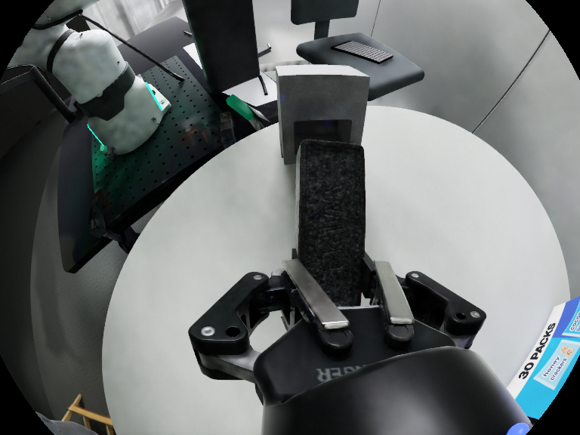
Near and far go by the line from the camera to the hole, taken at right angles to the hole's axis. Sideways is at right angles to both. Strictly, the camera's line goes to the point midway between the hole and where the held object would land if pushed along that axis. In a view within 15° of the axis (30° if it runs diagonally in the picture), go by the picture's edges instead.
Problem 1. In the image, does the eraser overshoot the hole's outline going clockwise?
Yes.
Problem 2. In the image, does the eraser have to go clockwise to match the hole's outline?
No.
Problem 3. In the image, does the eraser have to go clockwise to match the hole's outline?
No.
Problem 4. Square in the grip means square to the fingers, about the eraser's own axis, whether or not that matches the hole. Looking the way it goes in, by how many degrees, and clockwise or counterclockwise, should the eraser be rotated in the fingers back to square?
It should be rotated 3° counterclockwise back to square.
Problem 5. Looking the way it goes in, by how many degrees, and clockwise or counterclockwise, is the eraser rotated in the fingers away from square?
It's rotated 3° clockwise away from square.
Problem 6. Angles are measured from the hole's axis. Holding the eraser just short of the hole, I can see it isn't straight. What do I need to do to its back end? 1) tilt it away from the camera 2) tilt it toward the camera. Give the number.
2
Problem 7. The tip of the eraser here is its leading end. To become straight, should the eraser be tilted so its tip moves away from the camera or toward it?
It should be tilted so its tip moves away from the camera.
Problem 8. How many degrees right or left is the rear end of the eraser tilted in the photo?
23° left.
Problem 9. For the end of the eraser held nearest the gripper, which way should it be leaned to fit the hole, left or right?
right
